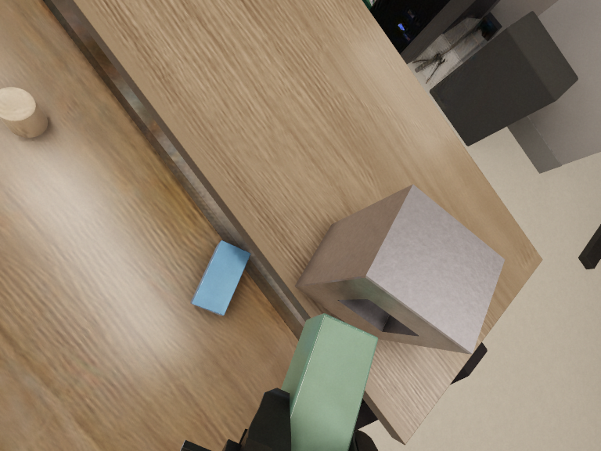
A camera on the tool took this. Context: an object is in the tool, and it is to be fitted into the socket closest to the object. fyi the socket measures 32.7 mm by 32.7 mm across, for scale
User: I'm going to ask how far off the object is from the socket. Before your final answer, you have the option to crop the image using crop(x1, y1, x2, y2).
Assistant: crop(210, 171, 490, 451)
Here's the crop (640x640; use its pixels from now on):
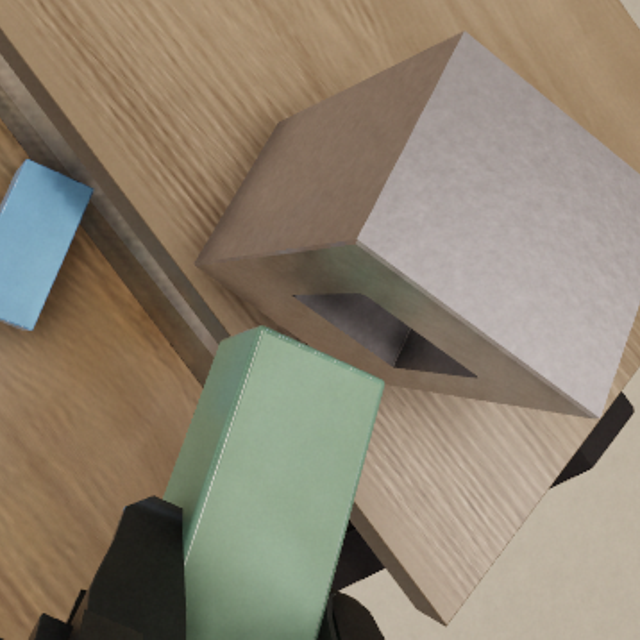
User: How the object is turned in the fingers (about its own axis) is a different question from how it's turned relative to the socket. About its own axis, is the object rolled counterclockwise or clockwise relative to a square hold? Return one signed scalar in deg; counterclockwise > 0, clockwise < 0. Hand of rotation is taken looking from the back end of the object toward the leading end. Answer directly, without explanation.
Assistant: 0
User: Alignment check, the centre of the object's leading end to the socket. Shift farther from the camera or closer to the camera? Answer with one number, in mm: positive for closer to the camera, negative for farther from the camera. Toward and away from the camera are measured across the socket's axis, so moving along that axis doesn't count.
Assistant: 2.2
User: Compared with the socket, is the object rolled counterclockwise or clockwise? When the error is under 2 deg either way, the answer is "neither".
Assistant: Counterclockwise
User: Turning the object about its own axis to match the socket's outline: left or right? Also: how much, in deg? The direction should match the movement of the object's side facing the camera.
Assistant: Right, 8 deg
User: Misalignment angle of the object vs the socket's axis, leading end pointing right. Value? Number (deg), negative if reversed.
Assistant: -9
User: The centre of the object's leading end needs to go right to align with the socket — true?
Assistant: Yes
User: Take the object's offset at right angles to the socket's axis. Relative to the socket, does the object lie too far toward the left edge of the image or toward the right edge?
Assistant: It lies too far toward the left edge.
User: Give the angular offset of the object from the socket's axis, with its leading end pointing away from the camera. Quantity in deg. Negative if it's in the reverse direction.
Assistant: 1
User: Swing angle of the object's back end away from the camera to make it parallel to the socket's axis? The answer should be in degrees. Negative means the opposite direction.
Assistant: 1
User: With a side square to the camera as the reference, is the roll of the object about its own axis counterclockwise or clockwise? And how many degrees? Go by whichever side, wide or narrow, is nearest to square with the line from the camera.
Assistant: Clockwise, 18 deg
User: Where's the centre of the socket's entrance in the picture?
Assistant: (379, 334)
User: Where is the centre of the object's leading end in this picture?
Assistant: (299, 357)
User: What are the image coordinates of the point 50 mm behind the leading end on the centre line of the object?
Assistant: (222, 598)
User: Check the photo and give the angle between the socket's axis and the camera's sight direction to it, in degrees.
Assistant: 75 deg
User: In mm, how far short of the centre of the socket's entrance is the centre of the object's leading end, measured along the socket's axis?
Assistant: 13.1 mm
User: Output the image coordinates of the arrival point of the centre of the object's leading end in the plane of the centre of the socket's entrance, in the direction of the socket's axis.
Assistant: (325, 307)
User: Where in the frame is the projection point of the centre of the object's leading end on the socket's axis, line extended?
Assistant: (354, 386)
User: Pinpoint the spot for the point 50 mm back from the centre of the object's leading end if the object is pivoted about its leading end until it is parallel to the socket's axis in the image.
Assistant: (186, 577)
